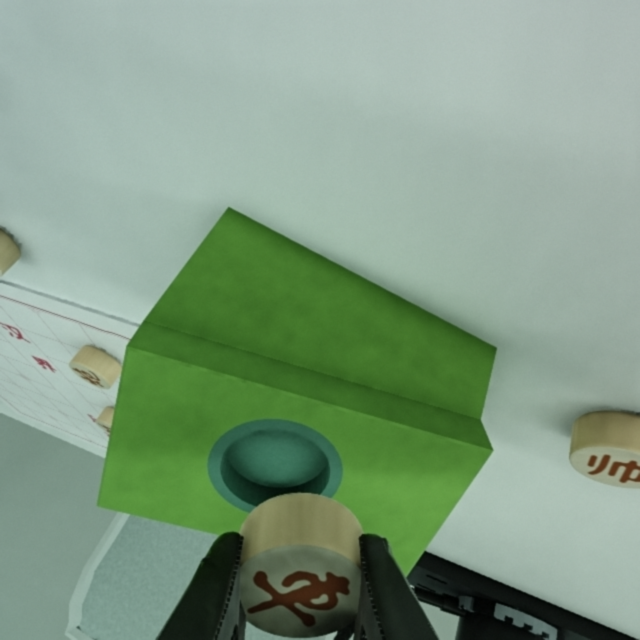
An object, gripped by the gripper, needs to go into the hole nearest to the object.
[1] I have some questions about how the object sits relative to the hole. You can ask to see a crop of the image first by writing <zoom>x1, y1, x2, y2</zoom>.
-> <zoom>130, 260, 510, 640</zoom>
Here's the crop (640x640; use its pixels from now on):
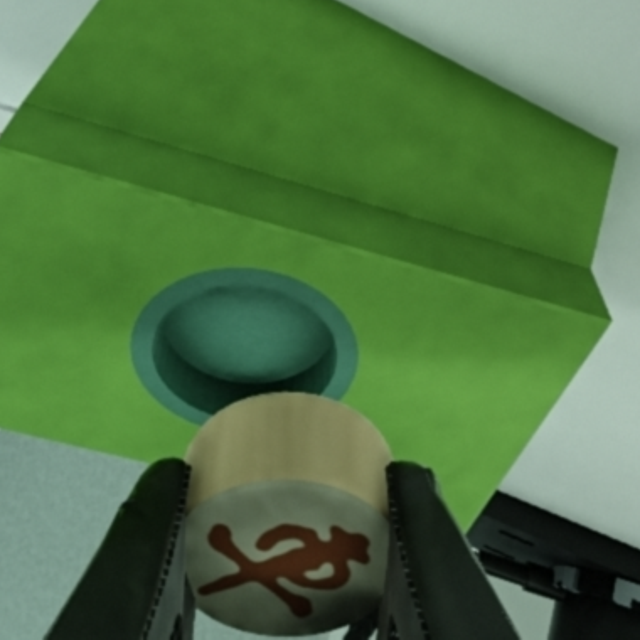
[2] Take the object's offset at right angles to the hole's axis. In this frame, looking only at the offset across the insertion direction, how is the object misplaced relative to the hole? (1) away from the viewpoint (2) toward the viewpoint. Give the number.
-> 2
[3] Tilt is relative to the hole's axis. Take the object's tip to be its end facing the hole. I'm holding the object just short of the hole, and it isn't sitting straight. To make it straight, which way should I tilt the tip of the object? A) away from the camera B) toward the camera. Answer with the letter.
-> B
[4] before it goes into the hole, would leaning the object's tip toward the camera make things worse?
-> no
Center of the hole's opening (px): (244, 356)
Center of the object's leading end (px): (289, 467)
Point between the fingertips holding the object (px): (287, 499)
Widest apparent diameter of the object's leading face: 209 px
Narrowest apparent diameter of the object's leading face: 152 px
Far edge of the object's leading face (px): (281, 539)
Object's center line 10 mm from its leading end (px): (286, 543)
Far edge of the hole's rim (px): (240, 420)
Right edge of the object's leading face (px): (393, 474)
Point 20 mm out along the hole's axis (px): (230, 474)
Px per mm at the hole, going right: 6.8
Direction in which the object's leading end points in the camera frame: [0.00, -0.42, 0.91]
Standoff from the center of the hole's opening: 24.1 mm
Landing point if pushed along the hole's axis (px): (296, 322)
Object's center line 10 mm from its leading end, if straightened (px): (285, 547)
